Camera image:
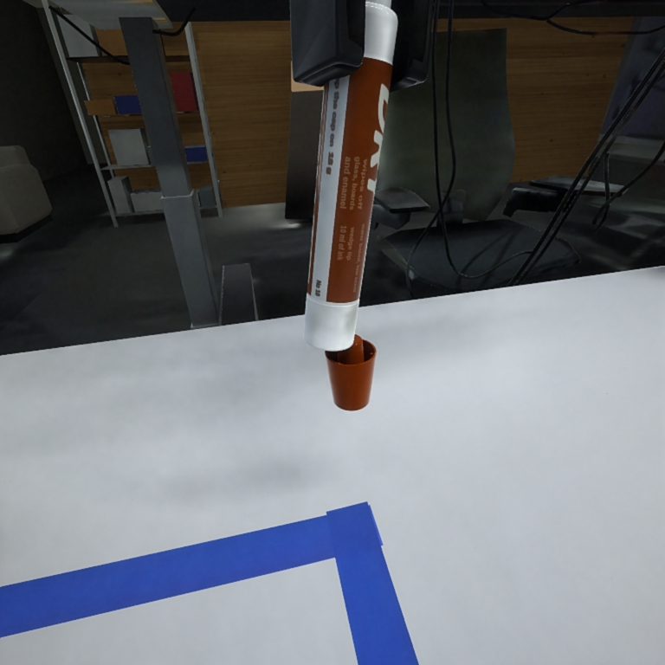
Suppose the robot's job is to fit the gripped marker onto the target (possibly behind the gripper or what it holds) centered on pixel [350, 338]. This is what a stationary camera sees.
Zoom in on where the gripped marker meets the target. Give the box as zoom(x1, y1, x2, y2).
zoom(240, 240, 390, 390)
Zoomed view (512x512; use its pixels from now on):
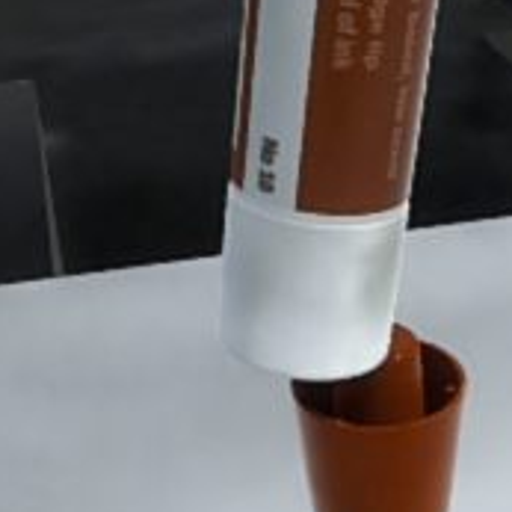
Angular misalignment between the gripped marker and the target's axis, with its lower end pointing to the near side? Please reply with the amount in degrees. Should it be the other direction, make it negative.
4
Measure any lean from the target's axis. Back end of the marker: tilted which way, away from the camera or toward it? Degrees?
Away from the camera, 4°
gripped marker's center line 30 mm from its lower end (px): (334, 54)
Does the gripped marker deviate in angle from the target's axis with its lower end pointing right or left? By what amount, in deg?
left, 8°
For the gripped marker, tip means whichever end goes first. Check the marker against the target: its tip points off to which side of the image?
Left
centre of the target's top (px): (377, 338)
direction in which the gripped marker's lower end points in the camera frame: [-0.10, 0.89, 0.43]
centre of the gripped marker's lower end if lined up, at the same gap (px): (377, 317)
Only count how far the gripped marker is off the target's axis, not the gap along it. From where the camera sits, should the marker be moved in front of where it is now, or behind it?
behind
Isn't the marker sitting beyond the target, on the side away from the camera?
No
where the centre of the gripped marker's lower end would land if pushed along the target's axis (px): (303, 361)
